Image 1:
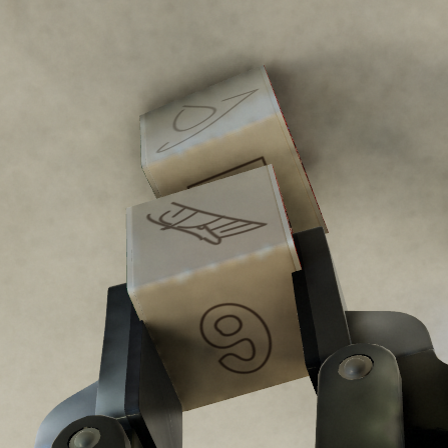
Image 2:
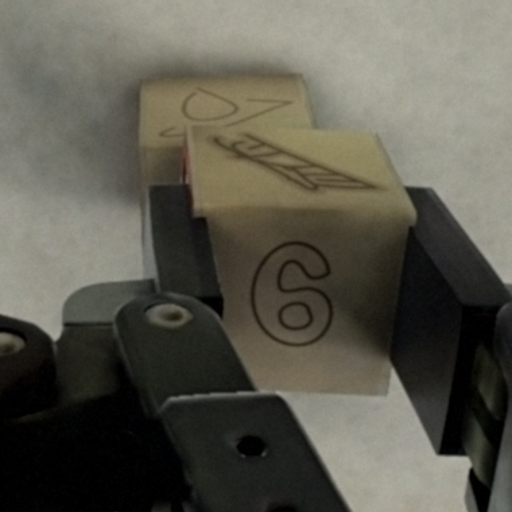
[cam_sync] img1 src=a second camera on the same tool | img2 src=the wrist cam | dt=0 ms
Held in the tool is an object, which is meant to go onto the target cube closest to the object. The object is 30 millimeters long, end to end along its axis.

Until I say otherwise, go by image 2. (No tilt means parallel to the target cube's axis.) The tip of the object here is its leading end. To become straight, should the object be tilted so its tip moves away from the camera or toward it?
It should be tilted so its tip moves toward the camera.
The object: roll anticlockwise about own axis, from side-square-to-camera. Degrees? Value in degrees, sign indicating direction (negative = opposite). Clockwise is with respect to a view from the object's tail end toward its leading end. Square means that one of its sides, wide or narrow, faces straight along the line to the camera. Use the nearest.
-18
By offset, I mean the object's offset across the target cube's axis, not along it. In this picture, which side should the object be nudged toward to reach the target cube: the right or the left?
It should be nudged toward the left.
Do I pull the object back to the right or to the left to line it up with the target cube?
left
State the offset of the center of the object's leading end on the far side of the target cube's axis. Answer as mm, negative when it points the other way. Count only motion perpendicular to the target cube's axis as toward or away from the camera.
-4.2
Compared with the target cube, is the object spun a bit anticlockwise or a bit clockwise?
clockwise
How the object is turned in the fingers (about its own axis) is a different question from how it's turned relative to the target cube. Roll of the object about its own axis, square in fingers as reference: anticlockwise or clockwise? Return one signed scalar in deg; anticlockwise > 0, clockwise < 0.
-1
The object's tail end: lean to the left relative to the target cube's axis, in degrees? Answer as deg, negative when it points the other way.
-2
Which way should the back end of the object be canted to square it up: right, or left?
It should be canted left.
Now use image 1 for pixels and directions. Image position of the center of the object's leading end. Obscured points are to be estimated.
(220, 246)
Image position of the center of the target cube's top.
(237, 201)
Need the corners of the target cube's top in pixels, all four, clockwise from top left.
(140, 166), (281, 110), (329, 234), (198, 285)
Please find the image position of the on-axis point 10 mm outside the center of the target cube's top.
(242, 223)
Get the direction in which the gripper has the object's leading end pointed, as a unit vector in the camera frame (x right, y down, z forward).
[-0.10, -0.54, 0.83]
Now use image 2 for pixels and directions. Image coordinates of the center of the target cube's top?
(228, 222)
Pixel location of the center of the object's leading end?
(270, 211)
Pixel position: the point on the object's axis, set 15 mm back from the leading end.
(281, 255)
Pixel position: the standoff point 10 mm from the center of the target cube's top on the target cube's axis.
(232, 253)
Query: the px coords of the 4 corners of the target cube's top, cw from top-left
(137, 145), (322, 140), (315, 295), (143, 297)
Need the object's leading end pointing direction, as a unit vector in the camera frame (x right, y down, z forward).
[0.06, -0.42, 0.91]
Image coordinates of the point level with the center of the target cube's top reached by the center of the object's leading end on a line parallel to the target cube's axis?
(267, 195)
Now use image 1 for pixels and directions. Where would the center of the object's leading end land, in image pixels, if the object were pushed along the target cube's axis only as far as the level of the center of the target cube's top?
(218, 233)
